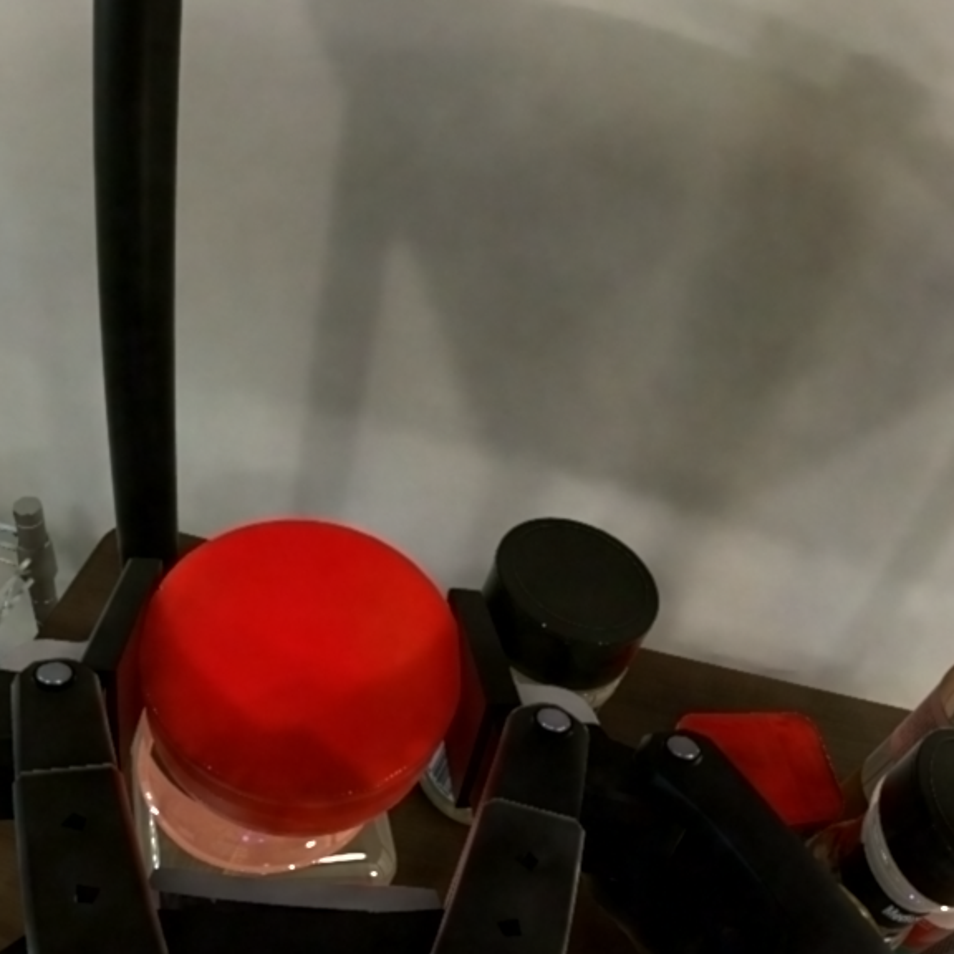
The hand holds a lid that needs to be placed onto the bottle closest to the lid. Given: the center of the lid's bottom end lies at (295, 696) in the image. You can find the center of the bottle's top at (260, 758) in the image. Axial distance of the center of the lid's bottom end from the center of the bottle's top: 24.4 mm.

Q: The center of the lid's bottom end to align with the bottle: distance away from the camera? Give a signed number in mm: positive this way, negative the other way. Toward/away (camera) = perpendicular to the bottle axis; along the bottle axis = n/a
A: 0.1

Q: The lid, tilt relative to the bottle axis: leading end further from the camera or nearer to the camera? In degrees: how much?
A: 9 degrees further

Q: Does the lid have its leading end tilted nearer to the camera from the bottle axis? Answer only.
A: no

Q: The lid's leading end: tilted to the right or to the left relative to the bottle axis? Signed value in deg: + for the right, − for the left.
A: 0

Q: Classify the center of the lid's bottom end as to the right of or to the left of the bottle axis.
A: right

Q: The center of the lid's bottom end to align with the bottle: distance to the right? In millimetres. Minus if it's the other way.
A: -5.3

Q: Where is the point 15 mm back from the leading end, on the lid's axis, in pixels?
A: (302, 656)

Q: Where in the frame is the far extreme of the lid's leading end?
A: (309, 577)

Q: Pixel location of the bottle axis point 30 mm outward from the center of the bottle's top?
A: (269, 674)

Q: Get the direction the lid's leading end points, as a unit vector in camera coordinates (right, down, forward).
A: [-0.07, 0.64, 0.76]

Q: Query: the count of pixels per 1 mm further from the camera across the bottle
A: 4.0

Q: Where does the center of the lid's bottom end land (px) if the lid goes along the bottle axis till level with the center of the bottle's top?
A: (285, 761)
